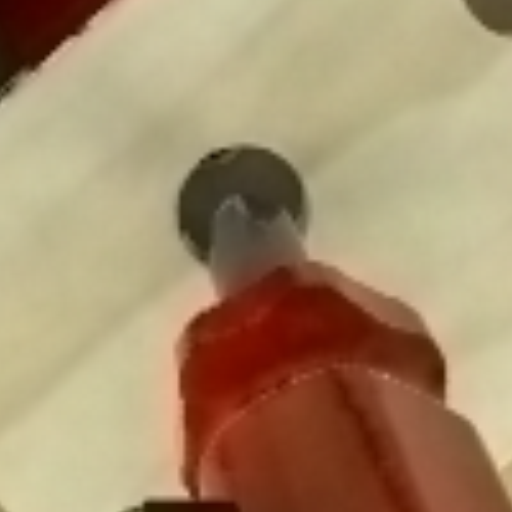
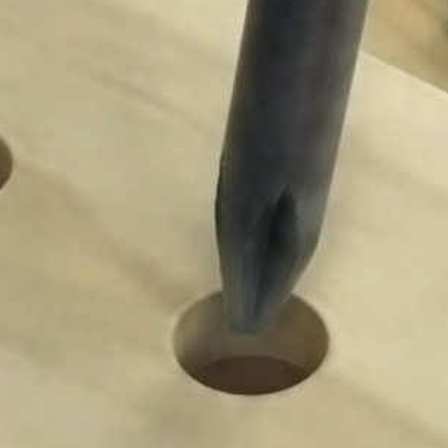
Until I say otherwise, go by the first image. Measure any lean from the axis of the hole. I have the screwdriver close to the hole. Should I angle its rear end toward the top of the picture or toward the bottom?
Top

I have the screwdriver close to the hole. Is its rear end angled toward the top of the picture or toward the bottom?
Bottom

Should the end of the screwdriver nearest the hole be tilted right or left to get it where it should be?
right
